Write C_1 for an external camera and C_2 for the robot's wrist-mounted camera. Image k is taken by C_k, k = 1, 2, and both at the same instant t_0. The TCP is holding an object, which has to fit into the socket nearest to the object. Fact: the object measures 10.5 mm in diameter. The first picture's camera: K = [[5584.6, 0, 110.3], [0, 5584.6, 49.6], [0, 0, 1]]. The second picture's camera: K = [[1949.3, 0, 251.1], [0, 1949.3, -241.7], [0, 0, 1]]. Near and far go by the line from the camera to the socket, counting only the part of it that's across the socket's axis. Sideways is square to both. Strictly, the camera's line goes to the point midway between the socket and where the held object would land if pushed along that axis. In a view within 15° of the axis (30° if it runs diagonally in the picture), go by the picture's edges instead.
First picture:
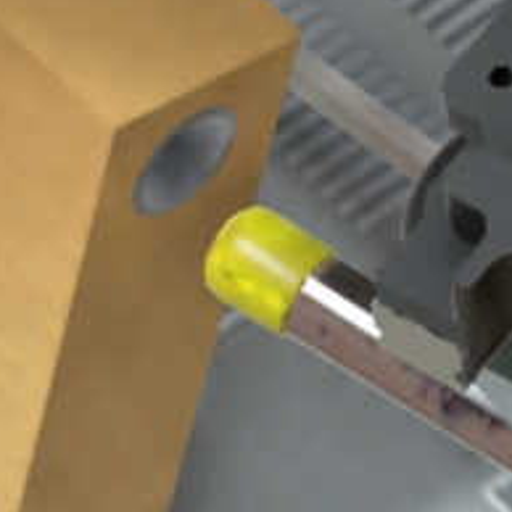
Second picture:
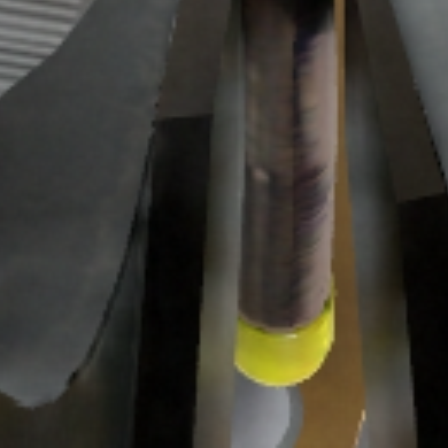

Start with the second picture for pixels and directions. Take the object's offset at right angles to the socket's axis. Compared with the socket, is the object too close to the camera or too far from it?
Too far
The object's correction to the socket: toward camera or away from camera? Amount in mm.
Toward camera, 3.1 mm.
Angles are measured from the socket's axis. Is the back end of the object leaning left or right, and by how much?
Left, 12°
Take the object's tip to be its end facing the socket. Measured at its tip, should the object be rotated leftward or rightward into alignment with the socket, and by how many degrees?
Leftward, 12°
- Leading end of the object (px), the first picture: (226, 242)
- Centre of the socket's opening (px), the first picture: (185, 161)
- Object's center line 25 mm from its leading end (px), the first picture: (427, 367)
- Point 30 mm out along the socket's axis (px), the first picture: (385, 343)
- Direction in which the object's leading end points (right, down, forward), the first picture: [-0.80, -0.49, 0.35]
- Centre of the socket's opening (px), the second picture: (232, 404)
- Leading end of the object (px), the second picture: (278, 344)
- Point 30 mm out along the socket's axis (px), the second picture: (299, 257)
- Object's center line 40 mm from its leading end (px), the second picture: (281, 102)
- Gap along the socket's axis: 0.91 cm
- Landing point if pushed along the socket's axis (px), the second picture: (258, 385)
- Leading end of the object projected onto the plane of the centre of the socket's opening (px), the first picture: (167, 188)
